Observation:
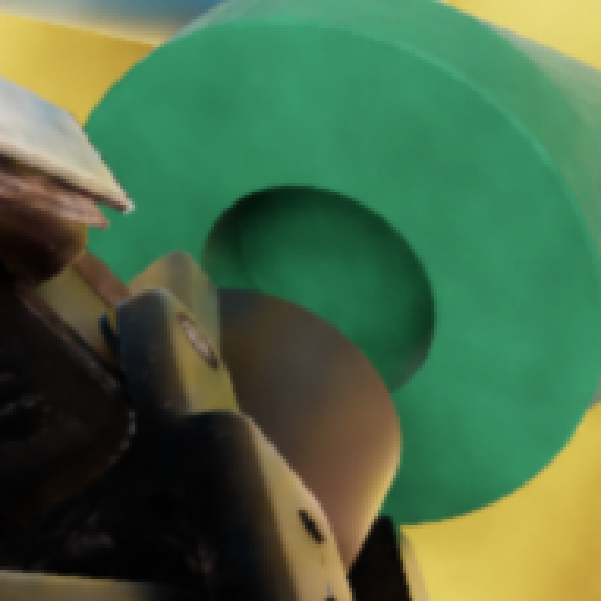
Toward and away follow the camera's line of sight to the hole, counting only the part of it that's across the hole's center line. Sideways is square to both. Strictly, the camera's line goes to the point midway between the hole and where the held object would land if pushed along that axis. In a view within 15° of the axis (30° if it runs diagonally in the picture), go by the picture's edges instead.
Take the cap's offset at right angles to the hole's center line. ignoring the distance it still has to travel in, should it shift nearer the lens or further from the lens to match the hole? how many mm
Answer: further from the lens, 6.2 mm
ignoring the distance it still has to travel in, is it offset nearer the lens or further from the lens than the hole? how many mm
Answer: nearer the lens, 6.2 mm
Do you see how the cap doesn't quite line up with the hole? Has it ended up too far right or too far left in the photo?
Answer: It's ended up too far right.
